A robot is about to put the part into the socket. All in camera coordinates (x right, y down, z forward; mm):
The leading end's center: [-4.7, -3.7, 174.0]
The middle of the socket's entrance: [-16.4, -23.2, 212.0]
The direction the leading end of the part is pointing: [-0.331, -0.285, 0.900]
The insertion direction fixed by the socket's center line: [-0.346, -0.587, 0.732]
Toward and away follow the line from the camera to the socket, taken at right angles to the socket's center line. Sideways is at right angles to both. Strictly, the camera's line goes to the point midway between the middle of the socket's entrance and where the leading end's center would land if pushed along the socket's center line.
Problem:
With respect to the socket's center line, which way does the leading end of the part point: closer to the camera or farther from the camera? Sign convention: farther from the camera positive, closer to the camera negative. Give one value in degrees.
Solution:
+18

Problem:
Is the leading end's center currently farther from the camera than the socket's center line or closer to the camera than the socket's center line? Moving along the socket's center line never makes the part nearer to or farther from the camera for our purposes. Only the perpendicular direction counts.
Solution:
Closer

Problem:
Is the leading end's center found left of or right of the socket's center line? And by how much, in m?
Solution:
0.0000 m
